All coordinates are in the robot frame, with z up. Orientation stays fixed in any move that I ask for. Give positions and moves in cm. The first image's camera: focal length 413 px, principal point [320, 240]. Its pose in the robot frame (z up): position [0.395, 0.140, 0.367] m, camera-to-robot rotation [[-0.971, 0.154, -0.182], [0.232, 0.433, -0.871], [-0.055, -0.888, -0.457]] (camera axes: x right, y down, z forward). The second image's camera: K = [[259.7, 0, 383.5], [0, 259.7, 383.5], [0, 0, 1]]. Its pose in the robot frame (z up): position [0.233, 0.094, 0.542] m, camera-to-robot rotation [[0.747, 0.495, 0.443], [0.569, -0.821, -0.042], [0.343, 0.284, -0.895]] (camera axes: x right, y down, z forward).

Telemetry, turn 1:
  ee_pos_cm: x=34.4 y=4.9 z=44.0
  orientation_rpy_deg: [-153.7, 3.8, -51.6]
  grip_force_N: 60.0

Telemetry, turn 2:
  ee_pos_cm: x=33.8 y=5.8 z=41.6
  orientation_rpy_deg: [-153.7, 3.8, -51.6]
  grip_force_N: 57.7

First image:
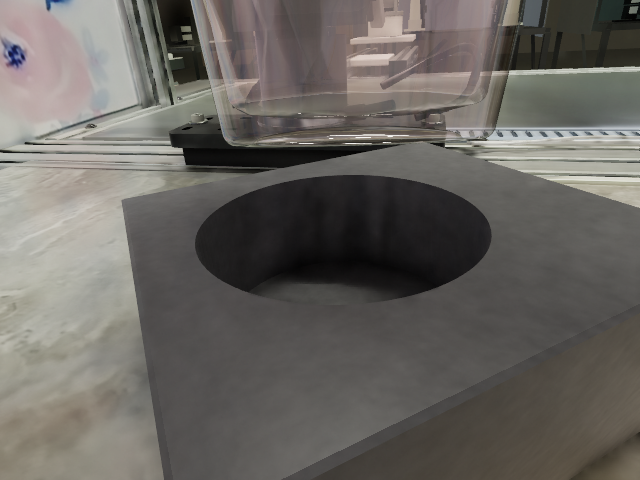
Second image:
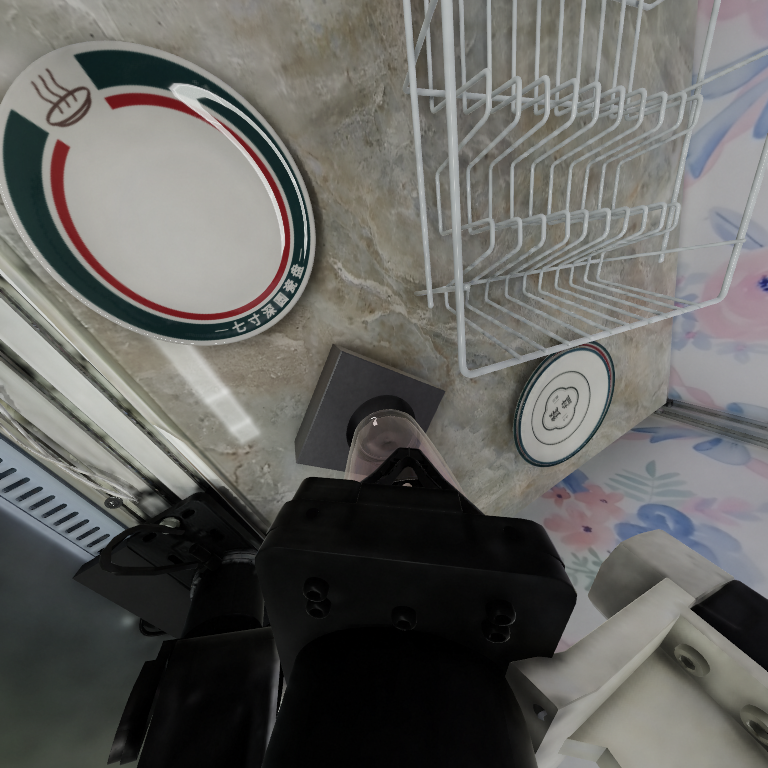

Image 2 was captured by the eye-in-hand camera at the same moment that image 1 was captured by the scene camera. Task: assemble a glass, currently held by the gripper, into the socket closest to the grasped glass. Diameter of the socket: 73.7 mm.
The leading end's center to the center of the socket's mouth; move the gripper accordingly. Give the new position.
x=34.2 y=5.7 z=39.6

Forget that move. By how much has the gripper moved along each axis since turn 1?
x=-0.6 y=0.9 z=-2.4

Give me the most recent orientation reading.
[-153.7, 3.8, -51.6]
